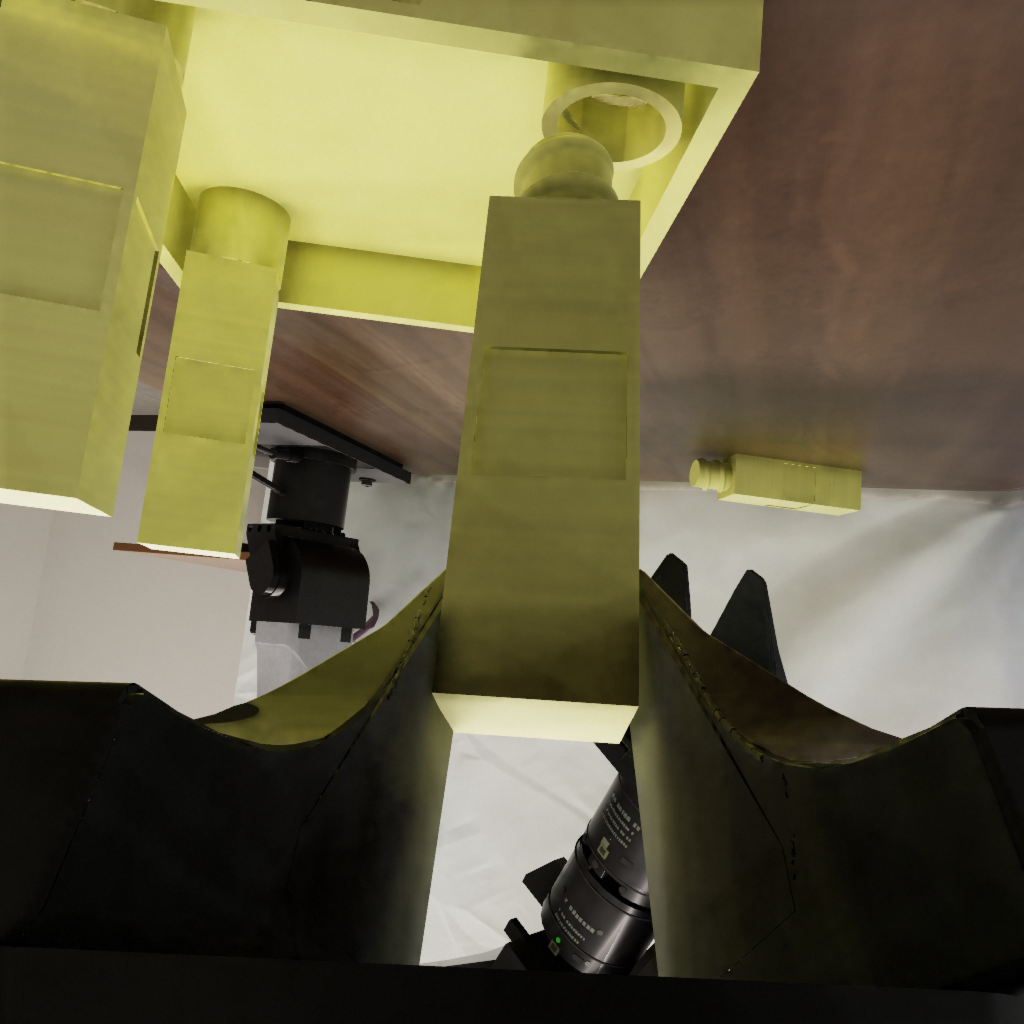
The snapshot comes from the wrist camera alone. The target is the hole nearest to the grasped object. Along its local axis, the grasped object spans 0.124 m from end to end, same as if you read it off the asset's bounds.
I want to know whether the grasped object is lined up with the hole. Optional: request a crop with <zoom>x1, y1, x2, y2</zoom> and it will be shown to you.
<zoom>220, 10, 830, 620</zoom>
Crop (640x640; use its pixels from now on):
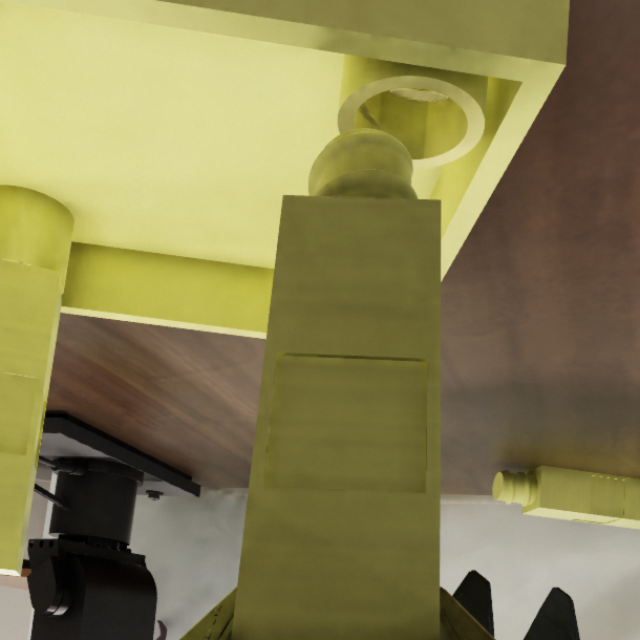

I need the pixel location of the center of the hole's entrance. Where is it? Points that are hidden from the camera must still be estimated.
[410, 126]

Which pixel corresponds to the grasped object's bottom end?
[365, 166]

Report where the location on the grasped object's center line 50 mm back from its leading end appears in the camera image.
[354, 352]

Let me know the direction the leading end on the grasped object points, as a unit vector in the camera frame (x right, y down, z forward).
[0.07, -0.90, 0.44]

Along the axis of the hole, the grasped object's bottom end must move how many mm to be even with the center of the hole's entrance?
10.3 mm

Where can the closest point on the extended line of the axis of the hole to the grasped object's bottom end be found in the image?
[406, 169]

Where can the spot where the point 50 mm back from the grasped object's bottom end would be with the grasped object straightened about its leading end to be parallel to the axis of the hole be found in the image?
[343, 387]

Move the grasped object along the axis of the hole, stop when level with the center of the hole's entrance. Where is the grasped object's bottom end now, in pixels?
[369, 122]

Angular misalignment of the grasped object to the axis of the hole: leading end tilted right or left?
Left

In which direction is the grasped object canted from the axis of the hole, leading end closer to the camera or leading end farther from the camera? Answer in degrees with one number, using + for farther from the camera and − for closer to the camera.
17.1

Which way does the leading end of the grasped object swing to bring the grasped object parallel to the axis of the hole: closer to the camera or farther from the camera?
Closer

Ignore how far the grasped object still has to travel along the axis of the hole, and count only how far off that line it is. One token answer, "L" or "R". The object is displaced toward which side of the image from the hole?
L

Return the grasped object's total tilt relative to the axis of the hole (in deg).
17.2 deg
